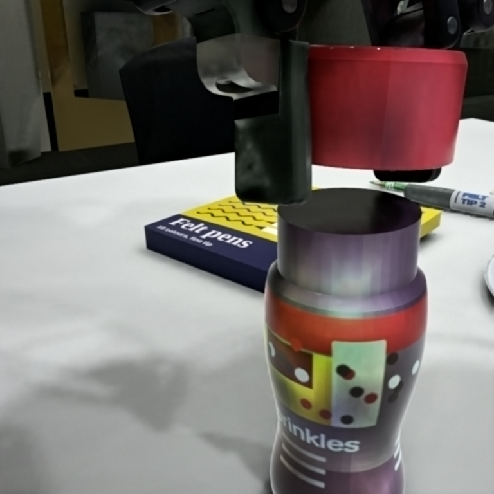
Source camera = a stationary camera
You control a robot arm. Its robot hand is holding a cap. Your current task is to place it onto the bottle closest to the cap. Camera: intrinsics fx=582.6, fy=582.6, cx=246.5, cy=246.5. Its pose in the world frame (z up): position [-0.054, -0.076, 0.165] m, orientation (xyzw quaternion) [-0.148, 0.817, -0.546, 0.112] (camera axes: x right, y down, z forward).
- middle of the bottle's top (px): (348, 207)
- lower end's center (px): (357, 154)
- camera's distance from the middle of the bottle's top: 17.3 cm
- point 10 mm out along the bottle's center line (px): (350, 174)

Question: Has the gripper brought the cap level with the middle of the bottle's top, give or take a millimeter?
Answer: no
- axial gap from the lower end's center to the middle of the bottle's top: 17 mm
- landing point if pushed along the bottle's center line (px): (354, 211)
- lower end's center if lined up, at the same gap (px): (351, 151)
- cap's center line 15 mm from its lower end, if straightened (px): (360, 98)

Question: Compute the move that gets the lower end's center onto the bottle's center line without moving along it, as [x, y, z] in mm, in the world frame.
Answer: [2.3, -3.1, 0.0]

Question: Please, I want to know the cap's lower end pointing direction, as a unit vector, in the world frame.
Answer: [0.02, 0.10, -1.00]

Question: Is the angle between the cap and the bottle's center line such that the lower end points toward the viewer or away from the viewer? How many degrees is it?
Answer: toward, 5°

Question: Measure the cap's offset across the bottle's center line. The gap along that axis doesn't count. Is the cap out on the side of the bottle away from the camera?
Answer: No

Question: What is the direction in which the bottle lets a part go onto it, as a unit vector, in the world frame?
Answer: [0.00, 0.00, -1.00]

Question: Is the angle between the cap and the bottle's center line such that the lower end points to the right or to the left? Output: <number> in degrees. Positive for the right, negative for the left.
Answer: -2

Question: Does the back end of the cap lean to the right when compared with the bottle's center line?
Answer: yes

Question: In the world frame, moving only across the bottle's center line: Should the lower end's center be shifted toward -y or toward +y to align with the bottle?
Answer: -y
